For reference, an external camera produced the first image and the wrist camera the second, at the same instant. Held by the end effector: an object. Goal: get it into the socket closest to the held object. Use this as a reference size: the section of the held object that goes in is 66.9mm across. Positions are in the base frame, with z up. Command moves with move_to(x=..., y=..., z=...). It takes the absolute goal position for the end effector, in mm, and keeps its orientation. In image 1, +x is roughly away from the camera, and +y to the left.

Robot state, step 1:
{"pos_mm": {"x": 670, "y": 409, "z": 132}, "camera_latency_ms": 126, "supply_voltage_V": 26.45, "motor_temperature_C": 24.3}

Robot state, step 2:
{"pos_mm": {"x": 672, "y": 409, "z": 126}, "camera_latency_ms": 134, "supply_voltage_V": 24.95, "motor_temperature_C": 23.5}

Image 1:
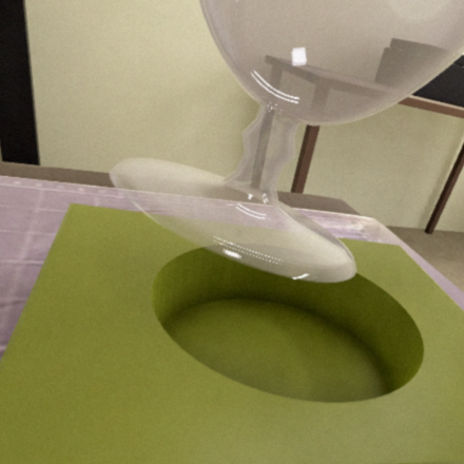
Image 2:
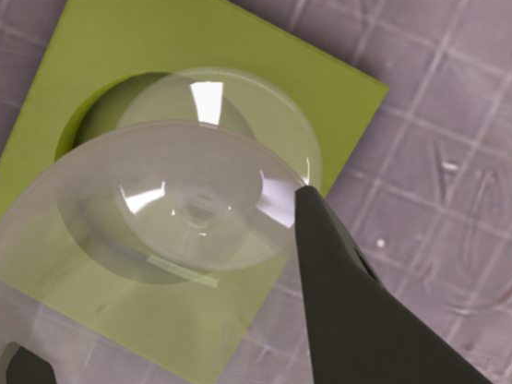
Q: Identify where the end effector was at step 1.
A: {"x": 670, "y": 409, "z": 132}
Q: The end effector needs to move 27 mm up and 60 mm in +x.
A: move_to(x=732, y=409, z=153)
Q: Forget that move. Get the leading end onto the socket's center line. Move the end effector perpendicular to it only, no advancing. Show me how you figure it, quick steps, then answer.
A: Now at {"x": 672, "y": 409, "z": 126}
Move by {"x": -11, "y": -18, "z": 0}
x: 672 - 11 = 661
y: 409 - 18 = 391
z: 126 + 0 = 126
Answer: move_to(x=661, y=391, z=126)
